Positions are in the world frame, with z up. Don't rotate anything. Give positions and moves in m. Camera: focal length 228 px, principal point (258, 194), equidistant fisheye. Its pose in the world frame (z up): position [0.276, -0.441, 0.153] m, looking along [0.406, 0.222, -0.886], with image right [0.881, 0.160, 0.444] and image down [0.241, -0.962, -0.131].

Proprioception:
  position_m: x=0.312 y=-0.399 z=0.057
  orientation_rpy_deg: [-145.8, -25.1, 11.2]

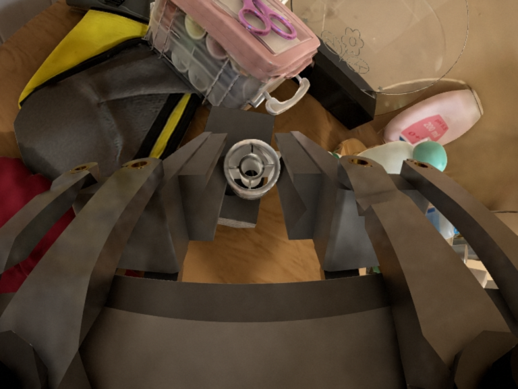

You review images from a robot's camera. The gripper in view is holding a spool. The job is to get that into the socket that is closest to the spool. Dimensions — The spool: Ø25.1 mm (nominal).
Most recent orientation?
[-145.8, -25.1, 11.2]
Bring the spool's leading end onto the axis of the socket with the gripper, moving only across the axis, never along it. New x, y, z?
x=0.301 y=-0.398 z=0.052
